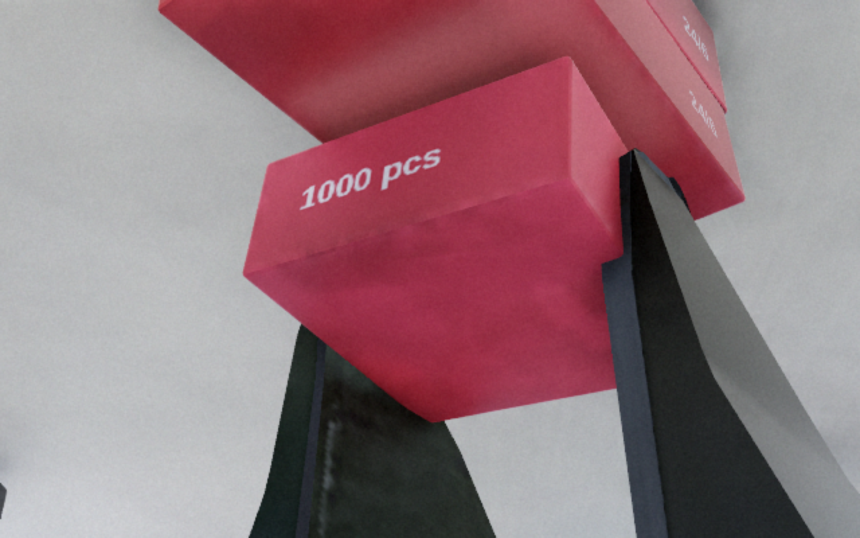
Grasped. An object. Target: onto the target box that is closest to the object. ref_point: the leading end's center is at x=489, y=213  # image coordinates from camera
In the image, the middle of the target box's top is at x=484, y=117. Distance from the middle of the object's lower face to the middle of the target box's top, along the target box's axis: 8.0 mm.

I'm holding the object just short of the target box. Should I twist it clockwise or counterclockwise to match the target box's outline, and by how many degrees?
Counterclockwise, 6 degrees.
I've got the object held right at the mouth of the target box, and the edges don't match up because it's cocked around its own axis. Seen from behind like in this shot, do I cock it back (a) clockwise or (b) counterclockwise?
b
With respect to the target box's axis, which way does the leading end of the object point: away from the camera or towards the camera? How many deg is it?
1 degree away
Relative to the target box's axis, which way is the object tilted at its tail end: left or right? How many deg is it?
5 degrees left
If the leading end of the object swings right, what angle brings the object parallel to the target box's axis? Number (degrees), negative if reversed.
-5
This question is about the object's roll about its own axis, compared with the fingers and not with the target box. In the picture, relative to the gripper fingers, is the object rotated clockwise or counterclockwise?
It's rotated clockwise.
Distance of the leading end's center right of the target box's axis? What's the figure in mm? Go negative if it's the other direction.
0.2
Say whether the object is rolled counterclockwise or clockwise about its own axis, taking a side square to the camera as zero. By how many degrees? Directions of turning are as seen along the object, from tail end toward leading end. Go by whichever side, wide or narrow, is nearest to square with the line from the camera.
30 degrees counterclockwise
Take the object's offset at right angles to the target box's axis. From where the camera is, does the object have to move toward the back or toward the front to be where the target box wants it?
front
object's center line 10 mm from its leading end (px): x=484, y=280
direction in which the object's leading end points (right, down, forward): [0.09, -0.82, 0.56]
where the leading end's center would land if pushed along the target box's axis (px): x=487, y=163
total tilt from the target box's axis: 5 degrees
